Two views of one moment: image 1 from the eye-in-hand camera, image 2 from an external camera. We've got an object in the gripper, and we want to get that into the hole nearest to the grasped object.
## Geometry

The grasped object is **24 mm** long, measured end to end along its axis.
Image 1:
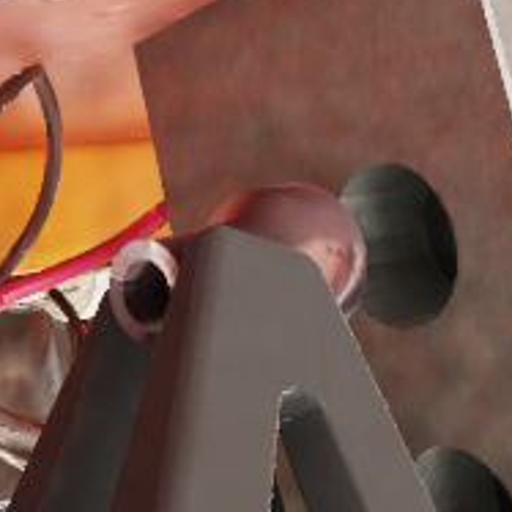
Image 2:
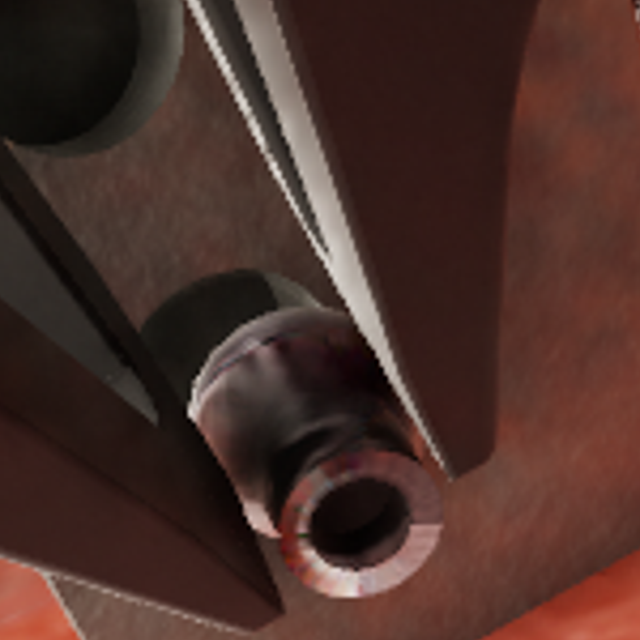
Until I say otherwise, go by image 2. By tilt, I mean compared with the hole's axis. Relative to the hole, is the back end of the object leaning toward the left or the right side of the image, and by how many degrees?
Toward the left side, 10 degrees

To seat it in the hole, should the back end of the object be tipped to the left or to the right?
right

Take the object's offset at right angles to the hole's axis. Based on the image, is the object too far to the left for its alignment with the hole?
No

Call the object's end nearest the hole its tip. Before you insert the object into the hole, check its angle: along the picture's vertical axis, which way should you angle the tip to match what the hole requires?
Down

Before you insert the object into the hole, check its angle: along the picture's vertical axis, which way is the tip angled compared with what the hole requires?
Up

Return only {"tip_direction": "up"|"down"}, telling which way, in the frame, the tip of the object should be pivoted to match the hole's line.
{"tip_direction": "down"}
